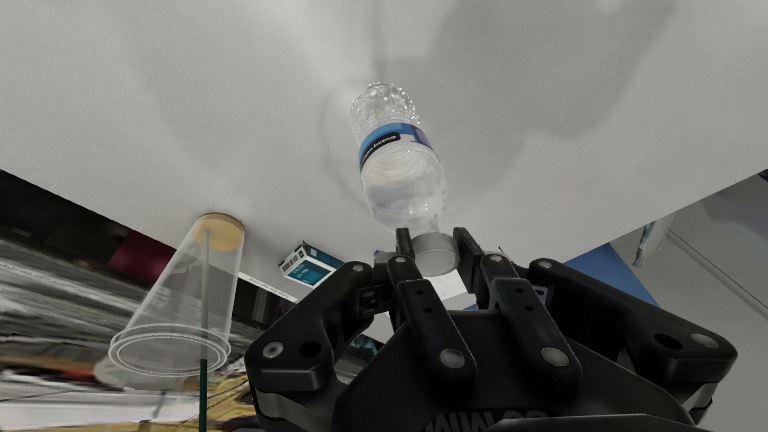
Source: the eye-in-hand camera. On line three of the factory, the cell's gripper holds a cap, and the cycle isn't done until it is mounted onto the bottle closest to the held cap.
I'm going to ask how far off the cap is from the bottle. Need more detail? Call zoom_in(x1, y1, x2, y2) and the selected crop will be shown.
zoom_in(360, 190, 460, 290)
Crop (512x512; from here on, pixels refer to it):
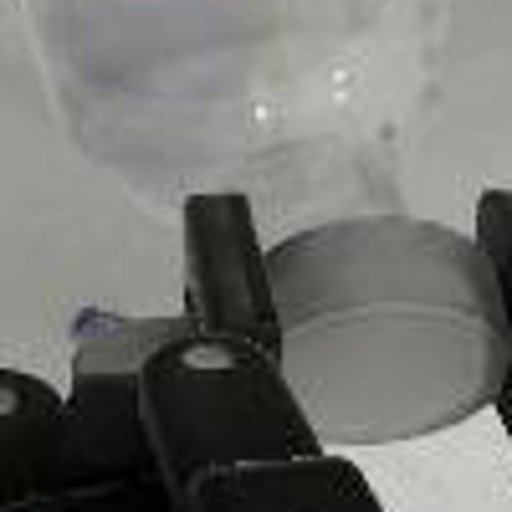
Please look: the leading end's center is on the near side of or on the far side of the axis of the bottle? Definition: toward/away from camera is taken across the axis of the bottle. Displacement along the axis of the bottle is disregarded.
Near side
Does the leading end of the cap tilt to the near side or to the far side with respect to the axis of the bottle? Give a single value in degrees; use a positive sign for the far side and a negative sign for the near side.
-4.1
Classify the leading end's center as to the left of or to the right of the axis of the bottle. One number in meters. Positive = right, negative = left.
0.004
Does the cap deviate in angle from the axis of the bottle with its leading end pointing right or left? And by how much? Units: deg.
Right, 8.3°
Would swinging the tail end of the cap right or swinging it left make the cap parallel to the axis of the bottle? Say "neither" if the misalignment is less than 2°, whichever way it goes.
Right
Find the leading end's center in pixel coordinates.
(363, 290)
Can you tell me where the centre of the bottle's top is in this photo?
(317, 263)
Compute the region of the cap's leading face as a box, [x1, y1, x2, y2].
[234, 210, 496, 361]
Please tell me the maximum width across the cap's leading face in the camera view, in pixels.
264 px
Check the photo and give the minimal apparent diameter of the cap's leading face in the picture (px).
147 px
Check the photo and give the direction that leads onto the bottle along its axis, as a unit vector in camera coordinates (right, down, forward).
[-0.14, -0.67, 0.73]
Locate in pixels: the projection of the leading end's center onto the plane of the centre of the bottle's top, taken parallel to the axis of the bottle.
(347, 243)
